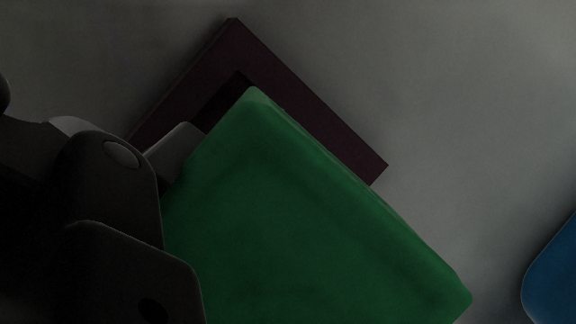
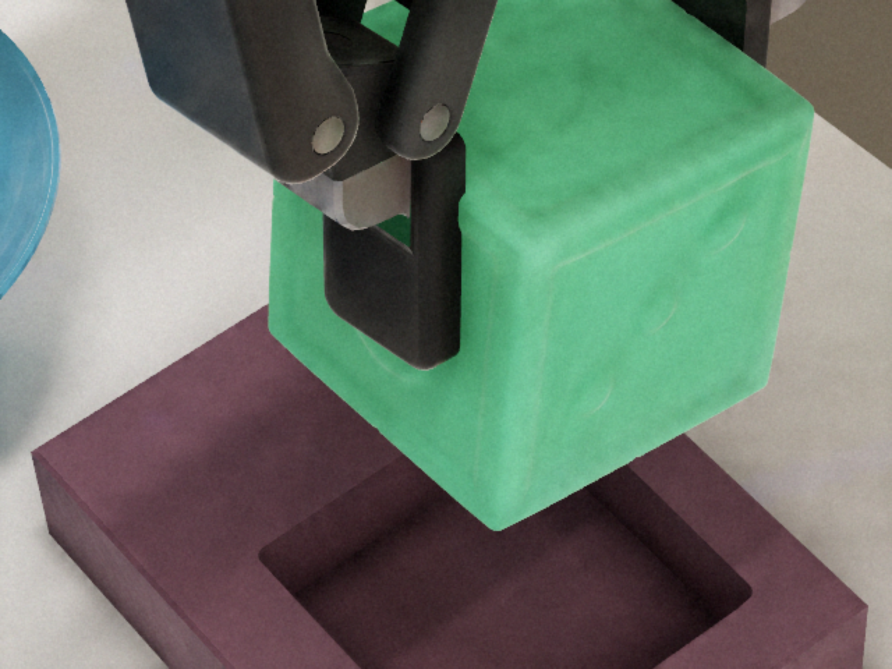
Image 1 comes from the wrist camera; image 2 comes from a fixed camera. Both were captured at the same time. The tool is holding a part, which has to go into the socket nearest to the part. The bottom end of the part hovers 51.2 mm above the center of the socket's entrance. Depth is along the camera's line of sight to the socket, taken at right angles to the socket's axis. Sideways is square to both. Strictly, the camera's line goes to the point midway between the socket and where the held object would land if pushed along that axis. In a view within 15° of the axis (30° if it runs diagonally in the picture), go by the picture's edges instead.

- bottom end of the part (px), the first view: (261, 219)
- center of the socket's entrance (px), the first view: (243, 174)
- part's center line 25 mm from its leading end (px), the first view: (261, 256)
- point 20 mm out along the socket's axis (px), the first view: (252, 192)
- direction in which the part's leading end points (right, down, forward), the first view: [-0.06, -0.21, 0.98]
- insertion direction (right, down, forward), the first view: [-0.24, -0.27, 0.93]
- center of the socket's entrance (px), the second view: (504, 572)
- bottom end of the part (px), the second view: (516, 361)
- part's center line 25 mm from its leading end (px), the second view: (528, 231)
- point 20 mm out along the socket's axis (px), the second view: (500, 499)
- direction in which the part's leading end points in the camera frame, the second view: [-0.05, 0.75, 0.66]
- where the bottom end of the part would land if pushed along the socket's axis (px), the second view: (524, 558)
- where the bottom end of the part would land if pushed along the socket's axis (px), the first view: (235, 168)
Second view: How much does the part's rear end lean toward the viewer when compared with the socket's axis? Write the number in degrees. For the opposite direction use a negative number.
-10
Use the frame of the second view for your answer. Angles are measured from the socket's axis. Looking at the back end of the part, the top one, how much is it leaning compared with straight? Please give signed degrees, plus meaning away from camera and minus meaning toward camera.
+10°
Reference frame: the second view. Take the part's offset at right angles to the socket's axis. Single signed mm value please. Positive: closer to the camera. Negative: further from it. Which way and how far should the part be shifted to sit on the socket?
2.5
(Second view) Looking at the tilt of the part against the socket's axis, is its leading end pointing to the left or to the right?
left
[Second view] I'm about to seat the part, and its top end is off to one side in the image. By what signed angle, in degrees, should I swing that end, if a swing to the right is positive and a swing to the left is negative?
-6°
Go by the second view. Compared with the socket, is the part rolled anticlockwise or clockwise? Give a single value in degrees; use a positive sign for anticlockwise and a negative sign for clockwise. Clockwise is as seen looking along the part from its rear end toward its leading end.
1
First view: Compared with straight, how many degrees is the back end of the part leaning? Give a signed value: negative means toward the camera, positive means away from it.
-8°
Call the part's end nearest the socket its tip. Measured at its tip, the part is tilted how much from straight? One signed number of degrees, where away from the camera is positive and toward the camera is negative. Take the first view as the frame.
+8°
